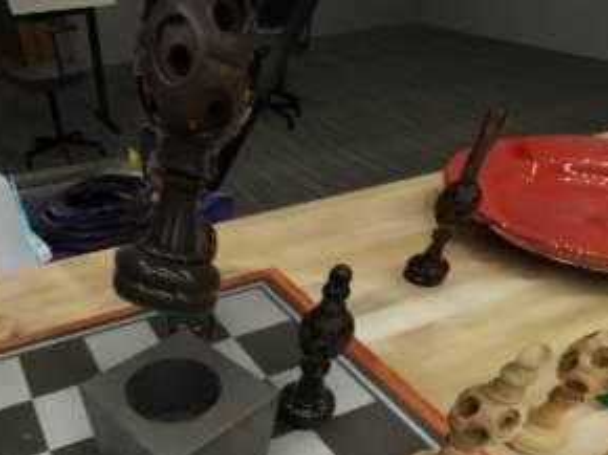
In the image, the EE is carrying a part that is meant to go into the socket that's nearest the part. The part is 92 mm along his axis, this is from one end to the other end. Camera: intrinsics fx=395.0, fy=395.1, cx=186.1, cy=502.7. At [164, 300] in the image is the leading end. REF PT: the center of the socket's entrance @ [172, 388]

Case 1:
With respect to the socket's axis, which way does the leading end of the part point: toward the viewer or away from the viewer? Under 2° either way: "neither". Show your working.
If it were straight, the part would be seen about 61° from end-on
It's seen about 77° from end-on
Its back end leans 77 - 61 = 16° away from the viewer, so its leading end points toward the viewer
So: toward
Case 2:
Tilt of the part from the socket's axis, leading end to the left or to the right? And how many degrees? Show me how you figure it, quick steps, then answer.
Leading end at [164, 300]
50 mm back along its center line: [205, 39]
If it were straight, that would be at [142, 28]
The difference has a component of 65.5 px to the right
At about 5.19 px/mm, that's 65.5 / 5.19 = 12.6 mm
Its back end leans asin(12.6 / 50) = 15° that way, so its leading end points to the left
So: left, 15°
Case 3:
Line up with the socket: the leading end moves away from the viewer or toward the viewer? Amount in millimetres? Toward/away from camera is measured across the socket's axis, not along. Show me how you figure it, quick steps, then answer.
Leading end at [164, 300], socket at [172, 388]
Gap along the axis ≈ 31.6 mm
Pushed straight in, it lands at [171, 388]
Its miss has a component of 0.0 px toward the viewer
Scale that way ≈ 1.92 px/mm
Offset = 0.0 / 1.92 = 0.0 mm
So: 0.0 mm
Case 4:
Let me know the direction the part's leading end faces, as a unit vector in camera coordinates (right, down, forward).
[-0.20, 0.75, 0.63]
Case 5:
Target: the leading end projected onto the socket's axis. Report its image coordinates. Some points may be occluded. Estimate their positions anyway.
[166, 300]
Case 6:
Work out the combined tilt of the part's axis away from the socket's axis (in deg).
22°
